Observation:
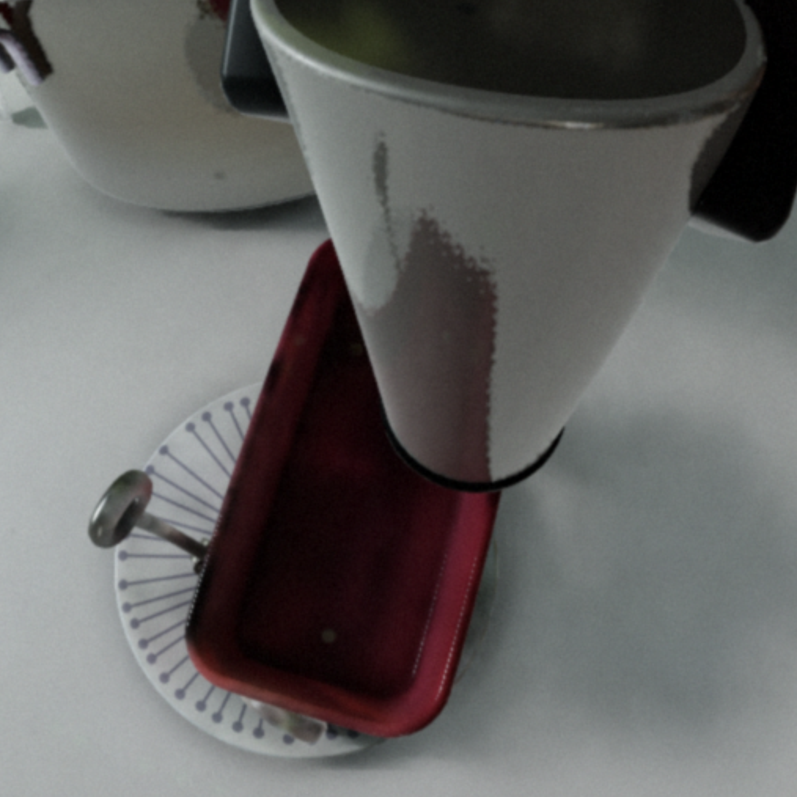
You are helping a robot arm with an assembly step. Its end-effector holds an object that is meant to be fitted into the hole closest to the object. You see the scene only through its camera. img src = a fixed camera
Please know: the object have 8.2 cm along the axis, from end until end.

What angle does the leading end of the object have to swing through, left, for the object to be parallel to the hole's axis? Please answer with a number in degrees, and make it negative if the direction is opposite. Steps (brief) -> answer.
Leading end at (473,401)
50 mm back along its center line: (494,240)
If it were straight, that would be at (540,219)
The difference has a component of 43.9 px left
At about 9.58 px/mm, that's 43.9 / 9.58 = 4.6 mm
Its top leans asin(4.6 / 50) = 5° that way, so its leading end points right
=> 5

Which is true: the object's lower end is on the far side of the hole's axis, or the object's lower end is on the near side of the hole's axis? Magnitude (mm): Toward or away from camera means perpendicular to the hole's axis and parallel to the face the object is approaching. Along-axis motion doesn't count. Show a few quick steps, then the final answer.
Leading end at (473,401), hole at (375,449)
Gap along the axis ≈ 6.9 mm
Pushed straight in, it lands at (468,416)
Its miss has a component of 53.4 px to the far side
Scale that way ≈ 4.91 px/mm
Offset = 53.4 / 4.91 = 10.9 mm
=> 10.9 mm to the far side

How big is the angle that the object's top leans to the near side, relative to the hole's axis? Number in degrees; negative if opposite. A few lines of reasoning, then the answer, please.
Leading end at (473,401)
50 mm back along its center line: (494,240)
If it were straight, that would be at (540,219)
The difference has a component of 28.5 px to the near side
At about 6.84 px/mm, that's 28.5 / 6.84 = 4.2 mm
Its top leans asin(4.2 / 50) = 5° that way, so its leading end points to the far side
=> 5

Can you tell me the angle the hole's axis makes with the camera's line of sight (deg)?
19

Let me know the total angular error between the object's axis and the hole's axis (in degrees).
7
